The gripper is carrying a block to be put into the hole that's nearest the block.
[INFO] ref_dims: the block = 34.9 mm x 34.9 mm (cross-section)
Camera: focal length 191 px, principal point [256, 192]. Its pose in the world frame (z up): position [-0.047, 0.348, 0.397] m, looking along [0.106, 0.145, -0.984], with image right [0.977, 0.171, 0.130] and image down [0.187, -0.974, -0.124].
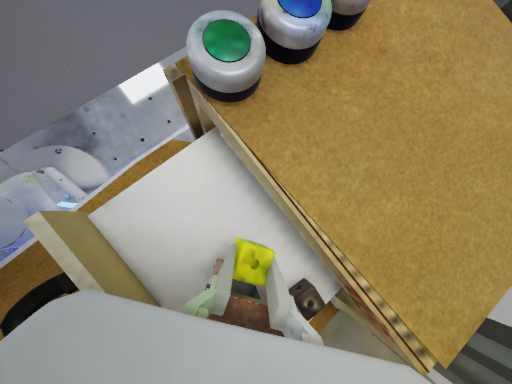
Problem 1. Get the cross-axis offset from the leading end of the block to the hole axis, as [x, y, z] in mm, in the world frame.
[0.3, 0.0, 0.1]
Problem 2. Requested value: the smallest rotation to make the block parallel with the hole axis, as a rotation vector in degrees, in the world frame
[1, 0, 1]
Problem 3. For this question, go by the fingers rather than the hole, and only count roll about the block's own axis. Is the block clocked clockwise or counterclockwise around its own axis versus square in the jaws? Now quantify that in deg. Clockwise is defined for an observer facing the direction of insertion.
Counterclockwise, 12°
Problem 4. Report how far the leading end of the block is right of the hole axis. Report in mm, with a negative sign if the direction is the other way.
-0.3
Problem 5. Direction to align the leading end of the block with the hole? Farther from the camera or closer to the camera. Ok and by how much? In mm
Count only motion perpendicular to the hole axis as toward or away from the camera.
Unclear from this view: somewhere between 2.0 mm closer and 11.0 mm farther. A closer look or another angle would help.
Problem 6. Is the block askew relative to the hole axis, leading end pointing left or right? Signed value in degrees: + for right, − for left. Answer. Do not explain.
-1
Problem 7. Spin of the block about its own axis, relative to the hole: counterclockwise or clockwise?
Counterclockwise
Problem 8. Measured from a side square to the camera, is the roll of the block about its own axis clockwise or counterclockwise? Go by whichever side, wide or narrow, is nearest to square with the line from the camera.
Counterclockwise
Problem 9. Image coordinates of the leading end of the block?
[243, 277]
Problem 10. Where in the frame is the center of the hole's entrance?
[240, 287]
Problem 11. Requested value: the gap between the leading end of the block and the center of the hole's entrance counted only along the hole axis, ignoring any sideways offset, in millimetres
9.7 mm
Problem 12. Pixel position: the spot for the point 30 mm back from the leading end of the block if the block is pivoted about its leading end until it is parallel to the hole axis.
[253, 247]
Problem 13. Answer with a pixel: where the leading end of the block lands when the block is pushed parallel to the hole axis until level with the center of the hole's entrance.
[240, 287]
